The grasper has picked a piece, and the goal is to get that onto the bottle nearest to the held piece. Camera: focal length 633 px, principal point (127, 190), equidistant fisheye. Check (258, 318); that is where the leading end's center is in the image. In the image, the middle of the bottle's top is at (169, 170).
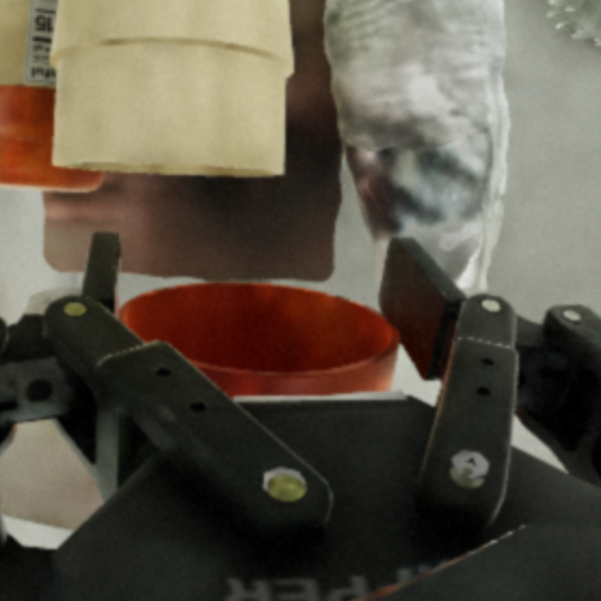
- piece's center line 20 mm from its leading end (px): (251, 388)
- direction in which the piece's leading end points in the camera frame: [0.04, -0.99, -0.12]
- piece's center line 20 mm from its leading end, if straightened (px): (253, 392)
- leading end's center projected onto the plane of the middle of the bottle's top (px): (266, 169)
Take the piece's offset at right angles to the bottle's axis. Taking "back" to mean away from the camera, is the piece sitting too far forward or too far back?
too far forward
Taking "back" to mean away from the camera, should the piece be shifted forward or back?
back
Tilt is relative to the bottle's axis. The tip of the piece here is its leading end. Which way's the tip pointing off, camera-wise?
Toward the camera.
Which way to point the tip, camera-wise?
Away from the camera.
